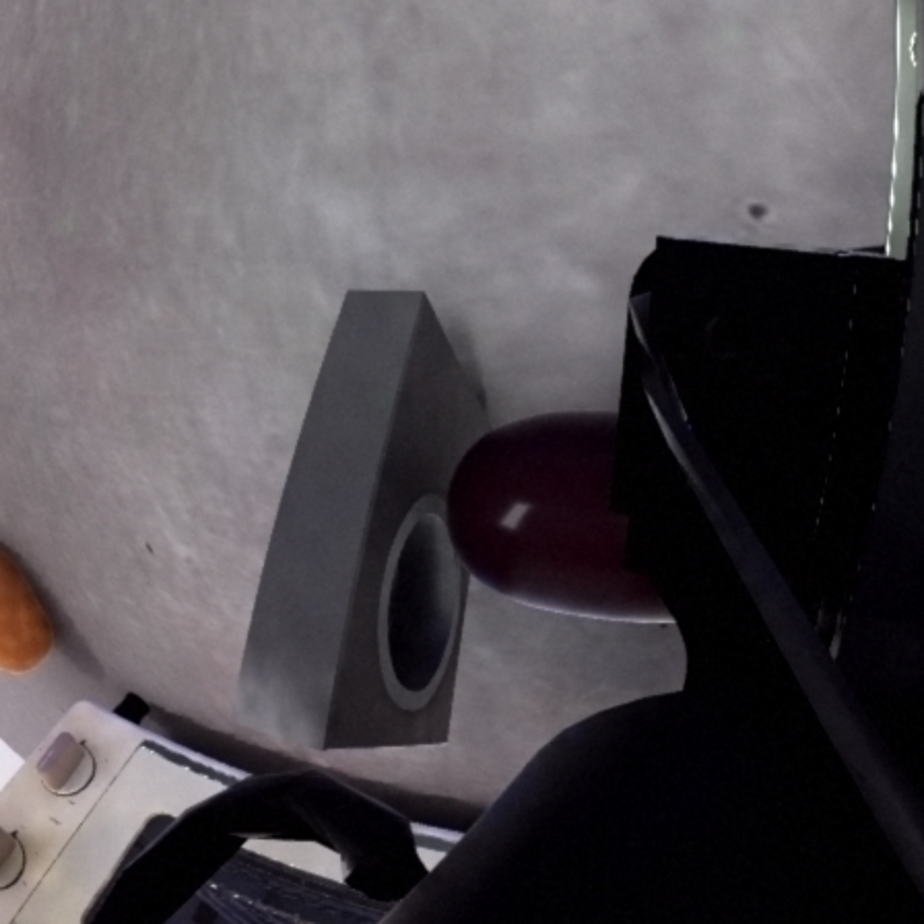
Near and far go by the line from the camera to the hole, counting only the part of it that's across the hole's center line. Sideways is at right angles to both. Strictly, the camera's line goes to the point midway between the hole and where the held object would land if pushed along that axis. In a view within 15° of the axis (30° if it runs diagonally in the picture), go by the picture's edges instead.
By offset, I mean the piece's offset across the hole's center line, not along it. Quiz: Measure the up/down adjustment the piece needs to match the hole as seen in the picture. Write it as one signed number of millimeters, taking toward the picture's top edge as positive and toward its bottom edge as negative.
-23.7 mm
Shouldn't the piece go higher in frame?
No
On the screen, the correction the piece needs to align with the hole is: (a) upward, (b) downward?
(b) downward
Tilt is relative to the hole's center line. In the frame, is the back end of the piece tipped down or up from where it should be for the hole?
down
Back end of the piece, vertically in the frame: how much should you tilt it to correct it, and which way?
4°, up
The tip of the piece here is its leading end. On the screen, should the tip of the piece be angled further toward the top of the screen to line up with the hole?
No
